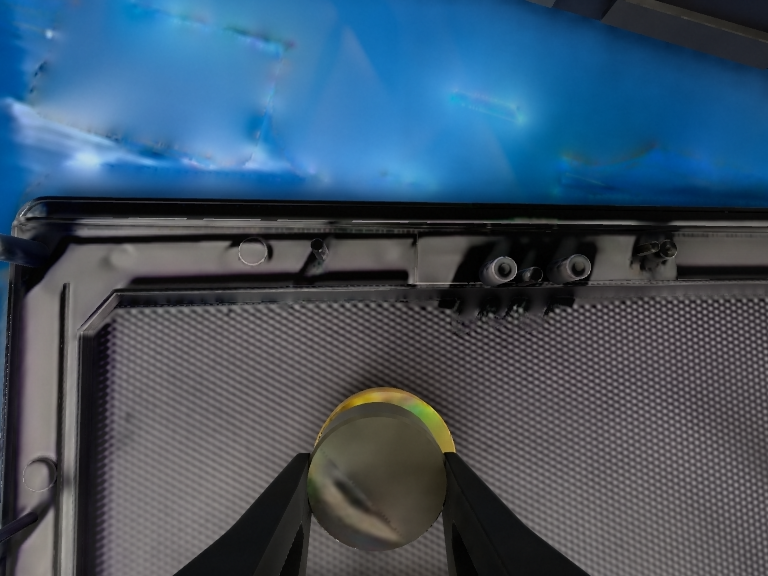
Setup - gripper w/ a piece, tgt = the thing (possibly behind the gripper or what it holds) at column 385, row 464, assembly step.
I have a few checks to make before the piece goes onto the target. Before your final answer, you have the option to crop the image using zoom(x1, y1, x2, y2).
zoom(220, 246, 550, 576)
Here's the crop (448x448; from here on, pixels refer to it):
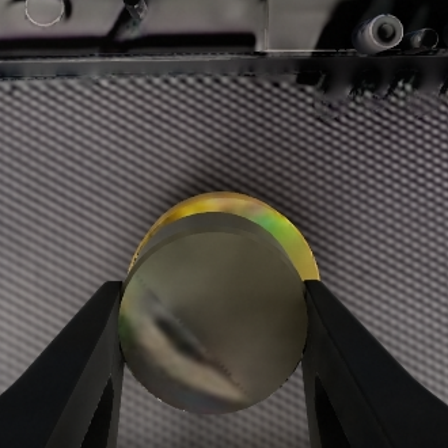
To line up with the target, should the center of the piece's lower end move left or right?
Right
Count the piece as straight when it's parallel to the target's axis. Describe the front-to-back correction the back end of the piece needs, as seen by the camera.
Leaning toward the camera
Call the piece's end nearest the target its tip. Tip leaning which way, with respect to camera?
Toward the camera.
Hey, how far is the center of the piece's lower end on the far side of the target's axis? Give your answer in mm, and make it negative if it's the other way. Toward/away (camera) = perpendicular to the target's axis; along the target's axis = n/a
-3.7
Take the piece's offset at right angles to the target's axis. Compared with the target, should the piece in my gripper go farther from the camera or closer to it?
It should go farther from the camera.
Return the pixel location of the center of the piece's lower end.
(212, 294)
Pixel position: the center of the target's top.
(224, 296)
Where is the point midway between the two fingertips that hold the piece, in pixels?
(213, 308)
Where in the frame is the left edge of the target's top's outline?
(124, 314)
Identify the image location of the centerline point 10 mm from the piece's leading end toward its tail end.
(213, 323)
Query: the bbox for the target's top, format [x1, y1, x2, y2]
[123, 196, 322, 400]
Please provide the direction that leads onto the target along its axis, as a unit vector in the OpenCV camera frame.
[-0.05, 0.08, 1.00]
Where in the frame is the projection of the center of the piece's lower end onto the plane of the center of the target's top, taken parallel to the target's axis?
(210, 279)
